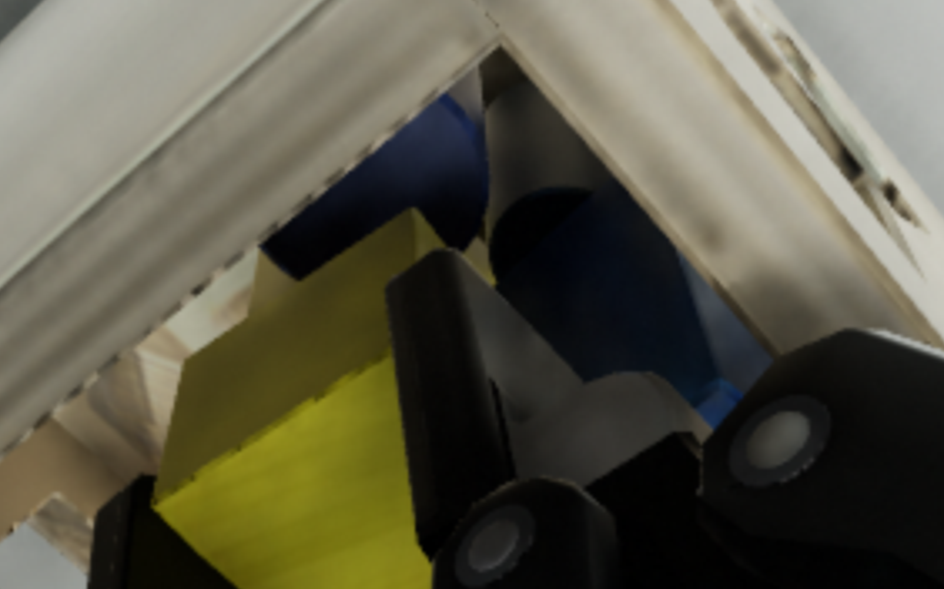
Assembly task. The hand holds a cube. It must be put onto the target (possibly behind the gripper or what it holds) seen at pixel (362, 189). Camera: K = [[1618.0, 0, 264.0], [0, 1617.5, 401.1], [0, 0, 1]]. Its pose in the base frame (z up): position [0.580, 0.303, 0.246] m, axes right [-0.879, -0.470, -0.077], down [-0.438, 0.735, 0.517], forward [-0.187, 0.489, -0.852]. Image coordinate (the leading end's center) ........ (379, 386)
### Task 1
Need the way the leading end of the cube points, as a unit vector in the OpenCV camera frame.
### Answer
[0.06, -0.49, 0.87]
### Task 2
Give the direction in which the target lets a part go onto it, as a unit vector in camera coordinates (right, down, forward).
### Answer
[0.08, -0.52, 0.85]
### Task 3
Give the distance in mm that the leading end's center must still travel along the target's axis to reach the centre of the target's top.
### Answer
26.7 mm
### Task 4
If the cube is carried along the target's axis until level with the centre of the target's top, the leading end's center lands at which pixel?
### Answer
(383, 270)
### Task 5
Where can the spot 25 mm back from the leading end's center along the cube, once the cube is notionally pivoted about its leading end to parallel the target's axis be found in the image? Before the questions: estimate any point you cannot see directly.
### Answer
(375, 528)
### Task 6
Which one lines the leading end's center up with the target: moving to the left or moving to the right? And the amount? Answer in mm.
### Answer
Left, 2.8 mm
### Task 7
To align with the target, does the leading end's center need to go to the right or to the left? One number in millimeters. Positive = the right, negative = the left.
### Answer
-2.8
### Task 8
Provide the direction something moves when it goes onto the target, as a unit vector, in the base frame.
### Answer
[0.00, 0.00, -1.00]
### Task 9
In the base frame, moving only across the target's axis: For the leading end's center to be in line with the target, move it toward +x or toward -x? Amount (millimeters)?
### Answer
+x, 7.2 mm
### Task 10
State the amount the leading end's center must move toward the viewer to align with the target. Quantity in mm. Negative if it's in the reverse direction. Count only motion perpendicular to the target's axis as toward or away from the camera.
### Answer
10.1
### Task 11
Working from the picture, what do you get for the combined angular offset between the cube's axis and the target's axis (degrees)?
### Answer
2°
